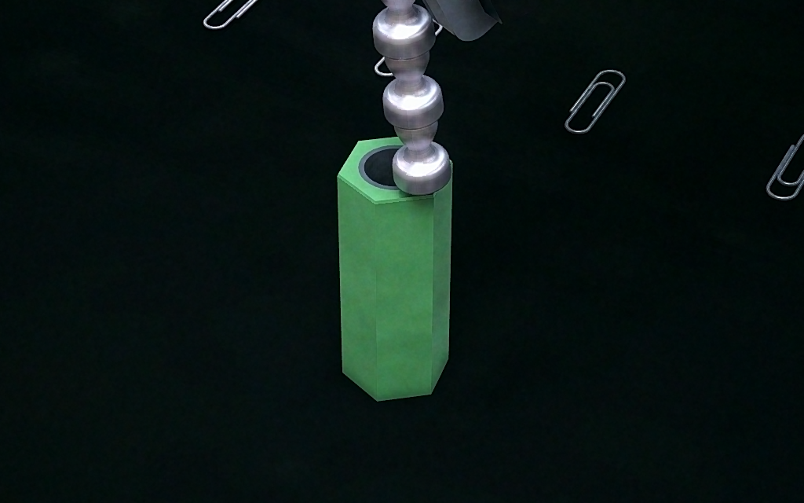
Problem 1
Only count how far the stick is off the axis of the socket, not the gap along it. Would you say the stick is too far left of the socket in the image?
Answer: No
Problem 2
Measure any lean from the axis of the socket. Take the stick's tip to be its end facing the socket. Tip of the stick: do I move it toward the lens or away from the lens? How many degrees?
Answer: Toward the lens, 4°
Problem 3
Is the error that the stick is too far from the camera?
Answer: No
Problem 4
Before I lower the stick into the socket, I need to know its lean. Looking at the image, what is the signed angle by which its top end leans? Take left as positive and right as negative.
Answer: 6°
